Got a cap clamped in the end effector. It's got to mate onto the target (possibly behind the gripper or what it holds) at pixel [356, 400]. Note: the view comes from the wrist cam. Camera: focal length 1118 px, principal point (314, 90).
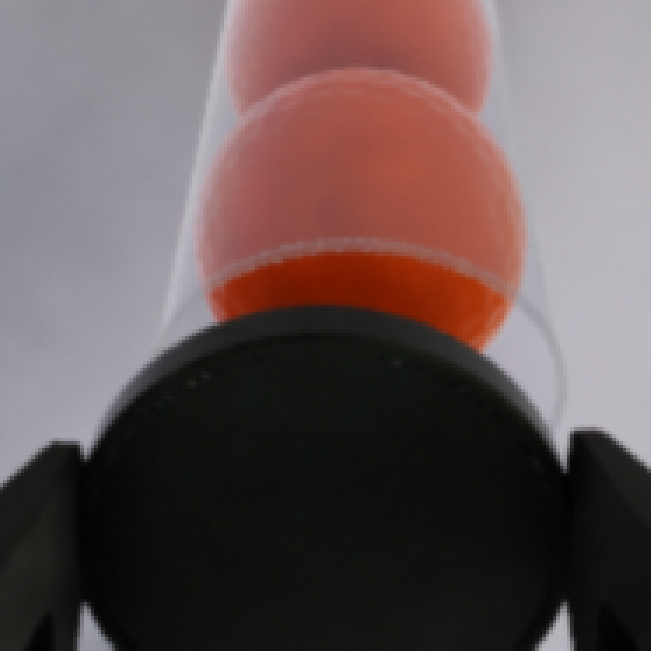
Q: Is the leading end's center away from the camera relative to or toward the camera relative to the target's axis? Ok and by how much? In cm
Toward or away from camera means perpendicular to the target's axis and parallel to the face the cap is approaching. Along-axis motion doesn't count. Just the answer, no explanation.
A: 0.29 cm toward
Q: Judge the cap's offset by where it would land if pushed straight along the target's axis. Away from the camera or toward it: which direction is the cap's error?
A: Toward the camera.
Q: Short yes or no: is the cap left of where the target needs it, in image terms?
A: Yes
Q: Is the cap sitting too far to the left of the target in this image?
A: Yes
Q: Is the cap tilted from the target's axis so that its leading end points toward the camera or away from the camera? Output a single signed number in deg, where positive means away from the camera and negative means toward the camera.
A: 15
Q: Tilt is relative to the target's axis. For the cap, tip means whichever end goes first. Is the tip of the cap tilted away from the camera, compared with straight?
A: Yes
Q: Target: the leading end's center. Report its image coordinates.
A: (323, 517)
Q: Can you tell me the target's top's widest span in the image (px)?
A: 419
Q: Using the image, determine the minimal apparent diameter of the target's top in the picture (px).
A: 279
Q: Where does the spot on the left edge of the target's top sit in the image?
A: (147, 394)
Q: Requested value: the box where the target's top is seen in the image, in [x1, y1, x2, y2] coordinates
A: [147, 246, 566, 525]
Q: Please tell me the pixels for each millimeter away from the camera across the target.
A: 6.0
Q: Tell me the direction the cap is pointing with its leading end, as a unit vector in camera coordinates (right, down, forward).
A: [0.02, -0.34, 0.94]
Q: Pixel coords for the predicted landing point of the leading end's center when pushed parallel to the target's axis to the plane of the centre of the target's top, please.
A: (328, 382)
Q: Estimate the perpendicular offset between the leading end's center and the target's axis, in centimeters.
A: 0.42
